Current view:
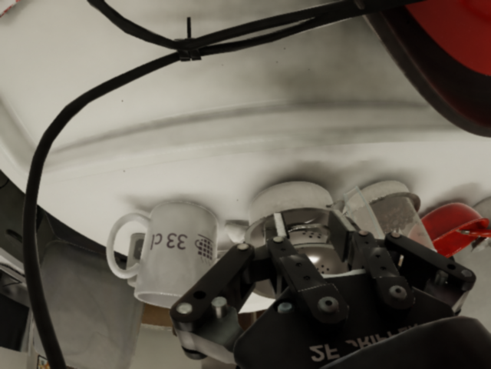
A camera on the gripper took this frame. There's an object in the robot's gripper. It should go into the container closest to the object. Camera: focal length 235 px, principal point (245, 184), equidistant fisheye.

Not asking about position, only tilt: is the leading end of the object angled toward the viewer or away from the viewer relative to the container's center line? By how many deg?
11 degrees away
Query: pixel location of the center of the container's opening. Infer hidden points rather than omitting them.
(294, 236)
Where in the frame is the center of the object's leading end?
(294, 241)
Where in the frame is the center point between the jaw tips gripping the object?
(305, 224)
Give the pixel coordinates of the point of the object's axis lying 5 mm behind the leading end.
(295, 245)
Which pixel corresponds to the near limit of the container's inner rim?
(291, 212)
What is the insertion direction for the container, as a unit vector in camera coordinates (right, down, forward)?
[-0.02, -0.77, 0.64]
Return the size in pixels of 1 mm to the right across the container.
1.0
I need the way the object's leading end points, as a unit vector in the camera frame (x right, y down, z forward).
[0.02, -0.63, 0.78]
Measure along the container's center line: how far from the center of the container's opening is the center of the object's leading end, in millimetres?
5.6 mm
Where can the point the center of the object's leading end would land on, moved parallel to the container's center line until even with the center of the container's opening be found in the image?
(294, 236)
